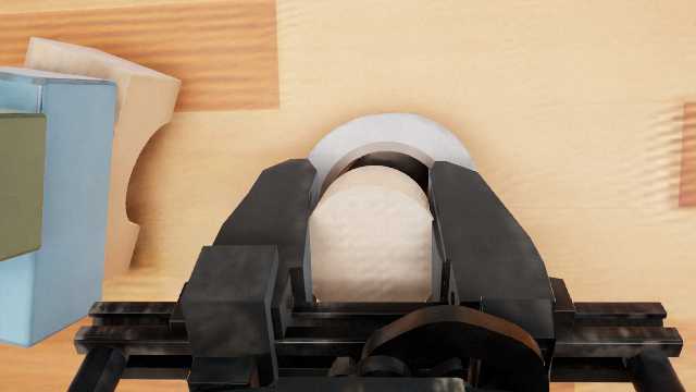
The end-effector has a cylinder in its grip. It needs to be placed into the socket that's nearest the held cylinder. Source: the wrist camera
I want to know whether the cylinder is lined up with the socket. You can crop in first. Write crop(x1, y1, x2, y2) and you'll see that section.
crop(240, 50, 530, 340)
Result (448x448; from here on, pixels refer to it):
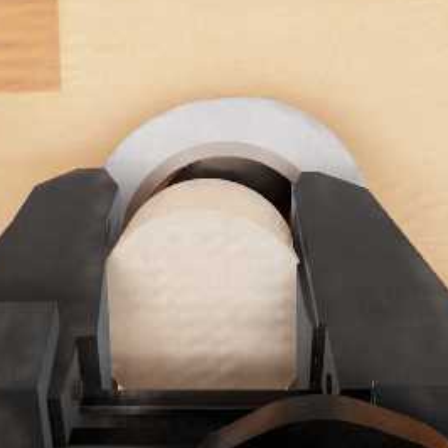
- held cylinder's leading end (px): (207, 267)
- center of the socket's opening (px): (226, 251)
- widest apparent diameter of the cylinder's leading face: 179 px
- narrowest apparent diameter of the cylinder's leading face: 175 px
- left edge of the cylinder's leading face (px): (118, 265)
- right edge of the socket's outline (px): (322, 253)
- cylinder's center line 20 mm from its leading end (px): (203, 295)
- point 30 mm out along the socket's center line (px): (202, 290)
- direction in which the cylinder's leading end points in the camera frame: [0.07, -0.16, 0.99]
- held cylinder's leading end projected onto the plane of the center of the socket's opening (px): (209, 265)
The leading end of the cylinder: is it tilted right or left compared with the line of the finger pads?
right
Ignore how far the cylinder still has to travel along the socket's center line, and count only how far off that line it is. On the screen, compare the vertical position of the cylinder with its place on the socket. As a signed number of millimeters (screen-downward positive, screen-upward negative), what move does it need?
-2.3 mm
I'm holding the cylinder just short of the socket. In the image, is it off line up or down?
down
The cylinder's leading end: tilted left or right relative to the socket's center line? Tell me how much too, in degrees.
5.4 deg left
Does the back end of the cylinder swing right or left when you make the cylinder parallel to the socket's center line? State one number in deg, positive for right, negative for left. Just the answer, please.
-5.4
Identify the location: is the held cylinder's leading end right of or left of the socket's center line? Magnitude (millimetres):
2.7 mm left
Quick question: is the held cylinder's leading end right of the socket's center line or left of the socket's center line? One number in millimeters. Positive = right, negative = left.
-2.7
